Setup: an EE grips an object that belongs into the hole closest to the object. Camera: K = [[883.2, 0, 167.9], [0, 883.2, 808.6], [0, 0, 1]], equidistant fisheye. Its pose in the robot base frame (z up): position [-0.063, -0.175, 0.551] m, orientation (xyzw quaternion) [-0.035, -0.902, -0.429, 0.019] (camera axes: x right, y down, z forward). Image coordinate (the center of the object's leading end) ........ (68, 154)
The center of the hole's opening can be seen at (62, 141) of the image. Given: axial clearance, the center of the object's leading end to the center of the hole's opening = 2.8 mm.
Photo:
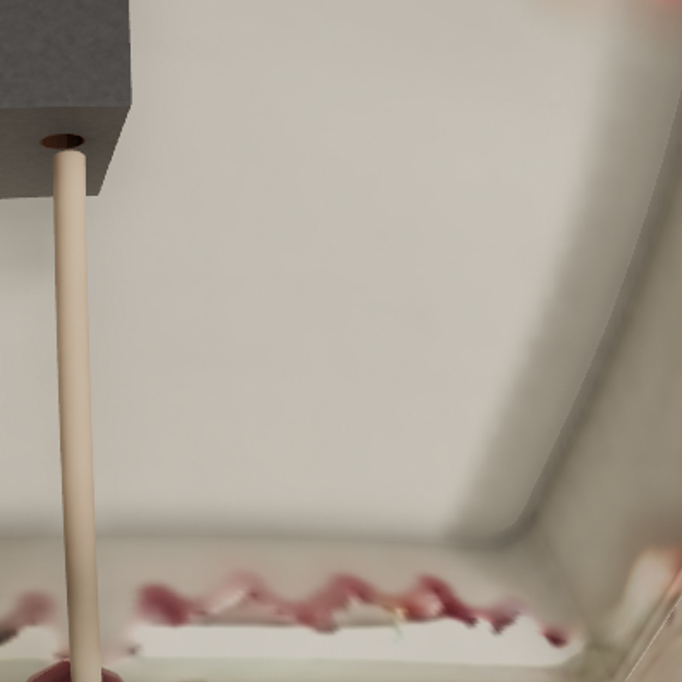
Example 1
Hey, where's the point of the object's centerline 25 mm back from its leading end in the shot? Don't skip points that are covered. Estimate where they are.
(72, 330)
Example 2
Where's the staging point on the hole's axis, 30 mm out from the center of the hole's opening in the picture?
(68, 348)
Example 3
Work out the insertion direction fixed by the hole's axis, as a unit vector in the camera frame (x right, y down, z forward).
[-0.03, -0.93, -0.37]
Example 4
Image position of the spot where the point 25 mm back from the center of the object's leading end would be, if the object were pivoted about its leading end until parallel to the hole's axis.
(73, 330)
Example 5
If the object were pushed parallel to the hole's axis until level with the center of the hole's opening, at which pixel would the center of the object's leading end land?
(68, 135)
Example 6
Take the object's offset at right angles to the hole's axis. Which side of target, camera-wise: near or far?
Near.
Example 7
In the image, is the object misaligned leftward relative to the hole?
No
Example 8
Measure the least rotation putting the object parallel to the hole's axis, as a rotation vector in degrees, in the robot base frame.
[1, 0, 0]
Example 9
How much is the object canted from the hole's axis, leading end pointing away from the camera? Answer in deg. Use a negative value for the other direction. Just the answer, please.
-0.8
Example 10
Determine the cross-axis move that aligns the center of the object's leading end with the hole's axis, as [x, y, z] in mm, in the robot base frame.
[0.9, 1.0, -1.8]
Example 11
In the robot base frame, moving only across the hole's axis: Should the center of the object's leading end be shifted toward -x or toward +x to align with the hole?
+x
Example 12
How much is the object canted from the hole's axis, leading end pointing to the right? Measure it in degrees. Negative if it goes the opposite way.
+0.4
